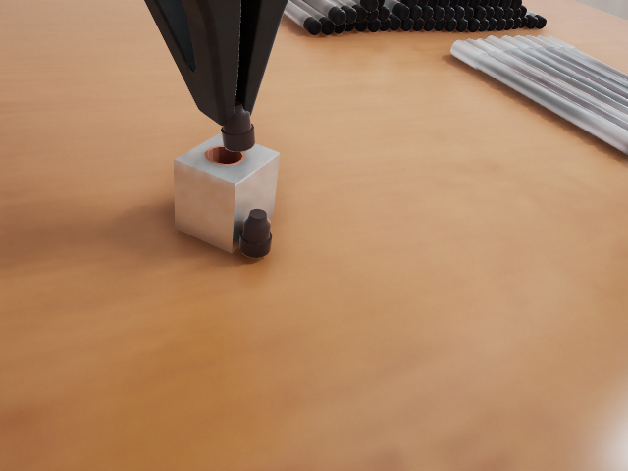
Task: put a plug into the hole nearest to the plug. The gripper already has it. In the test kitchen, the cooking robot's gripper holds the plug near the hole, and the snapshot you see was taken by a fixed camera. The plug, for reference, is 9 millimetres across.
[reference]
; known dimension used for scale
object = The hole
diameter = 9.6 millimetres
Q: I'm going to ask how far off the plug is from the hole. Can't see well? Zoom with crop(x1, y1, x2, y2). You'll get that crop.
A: crop(200, 80, 310, 190)
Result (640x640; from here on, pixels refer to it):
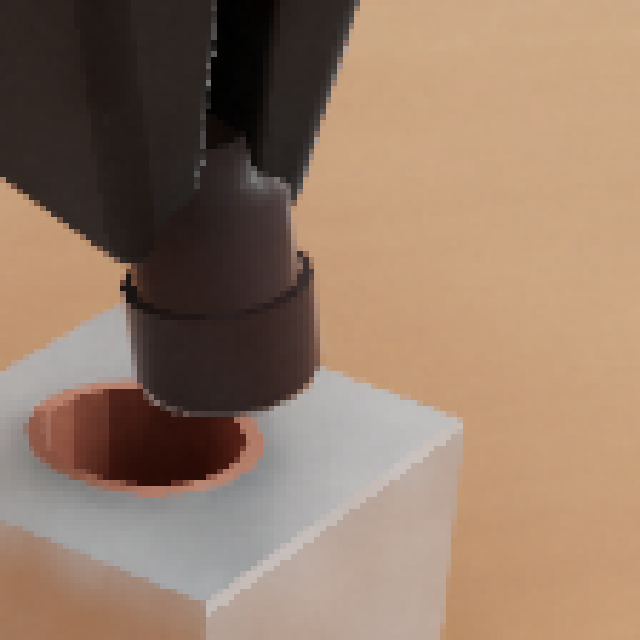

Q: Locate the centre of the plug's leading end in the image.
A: x=231, y=383

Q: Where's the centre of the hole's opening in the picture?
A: x=145, y=435

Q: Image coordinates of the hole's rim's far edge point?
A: x=148, y=387

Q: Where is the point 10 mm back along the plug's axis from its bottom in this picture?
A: x=205, y=190

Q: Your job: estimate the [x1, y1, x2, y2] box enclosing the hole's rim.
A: [44, 387, 244, 485]

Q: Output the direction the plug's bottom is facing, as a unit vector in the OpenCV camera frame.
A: [0.04, 0.79, 0.61]

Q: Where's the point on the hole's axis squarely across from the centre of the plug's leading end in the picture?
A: x=147, y=374

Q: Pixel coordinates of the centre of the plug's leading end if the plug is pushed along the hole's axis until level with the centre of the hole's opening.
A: x=228, y=443

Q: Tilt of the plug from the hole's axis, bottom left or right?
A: right

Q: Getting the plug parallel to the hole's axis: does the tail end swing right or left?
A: right

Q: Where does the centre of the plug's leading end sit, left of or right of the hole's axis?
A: right

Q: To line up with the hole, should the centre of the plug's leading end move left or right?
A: left

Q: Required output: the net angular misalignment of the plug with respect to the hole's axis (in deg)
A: 10 degrees
